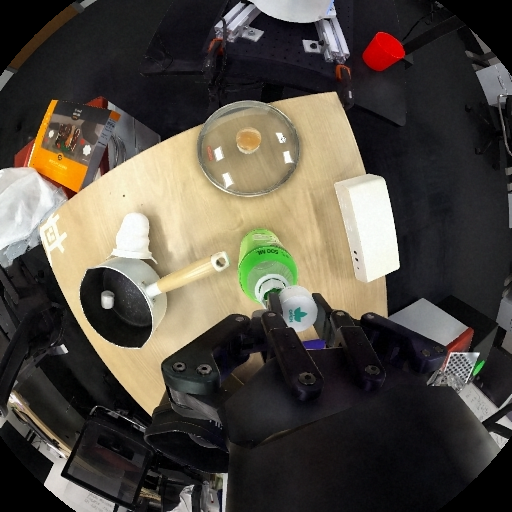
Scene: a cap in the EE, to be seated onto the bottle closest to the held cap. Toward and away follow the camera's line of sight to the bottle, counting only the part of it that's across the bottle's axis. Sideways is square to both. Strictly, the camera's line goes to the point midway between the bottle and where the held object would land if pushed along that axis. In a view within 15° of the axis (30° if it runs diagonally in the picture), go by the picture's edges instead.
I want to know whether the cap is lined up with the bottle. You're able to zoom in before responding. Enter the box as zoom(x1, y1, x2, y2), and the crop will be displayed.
zoom(250, 260, 350, 360)
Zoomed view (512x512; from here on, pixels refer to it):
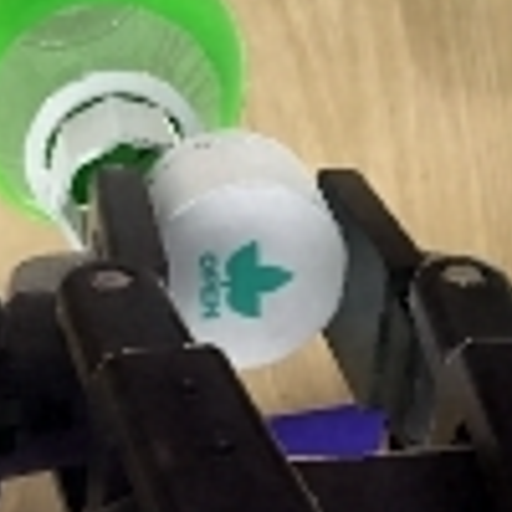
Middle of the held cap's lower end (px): (224, 219)
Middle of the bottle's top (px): (128, 204)
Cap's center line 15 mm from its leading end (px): (239, 263)
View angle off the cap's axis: 27°
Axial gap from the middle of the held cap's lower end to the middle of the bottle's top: 9.2 mm
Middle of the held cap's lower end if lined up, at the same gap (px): (135, 230)
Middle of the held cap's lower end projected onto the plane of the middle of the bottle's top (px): (212, 193)
